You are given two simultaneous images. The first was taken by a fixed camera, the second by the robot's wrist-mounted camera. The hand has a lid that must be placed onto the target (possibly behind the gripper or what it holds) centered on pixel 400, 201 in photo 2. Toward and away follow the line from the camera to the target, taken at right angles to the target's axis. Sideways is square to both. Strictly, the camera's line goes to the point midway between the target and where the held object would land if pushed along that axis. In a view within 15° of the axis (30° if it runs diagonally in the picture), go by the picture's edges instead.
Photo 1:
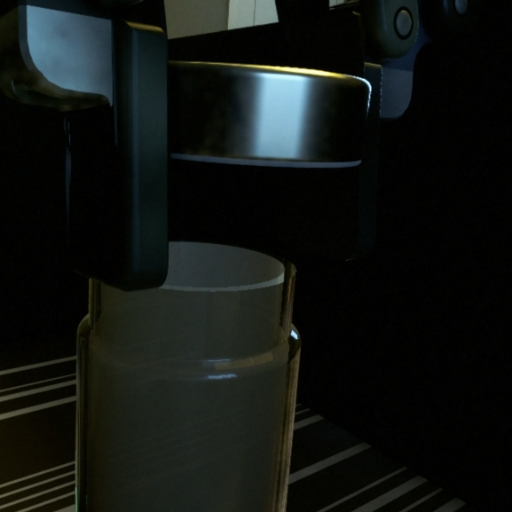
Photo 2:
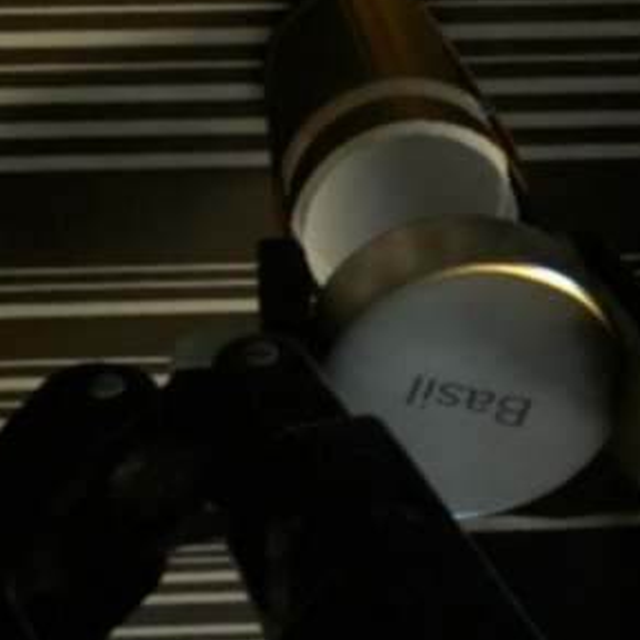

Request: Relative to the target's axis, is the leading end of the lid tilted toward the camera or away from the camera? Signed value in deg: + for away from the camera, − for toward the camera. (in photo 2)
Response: -1
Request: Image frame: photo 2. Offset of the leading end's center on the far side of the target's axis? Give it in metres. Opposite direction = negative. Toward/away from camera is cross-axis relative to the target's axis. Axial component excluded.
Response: 0.008
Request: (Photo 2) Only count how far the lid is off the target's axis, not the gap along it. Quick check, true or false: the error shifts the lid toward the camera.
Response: False
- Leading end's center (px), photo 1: [235, 153]
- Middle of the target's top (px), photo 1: [190, 320]
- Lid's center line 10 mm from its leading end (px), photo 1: [239, 96]
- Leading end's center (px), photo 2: [449, 343]
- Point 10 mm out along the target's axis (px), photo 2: [409, 227]
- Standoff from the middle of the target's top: 0.033 m
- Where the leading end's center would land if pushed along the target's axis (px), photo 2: [412, 238]
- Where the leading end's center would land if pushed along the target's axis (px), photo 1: [223, 329]
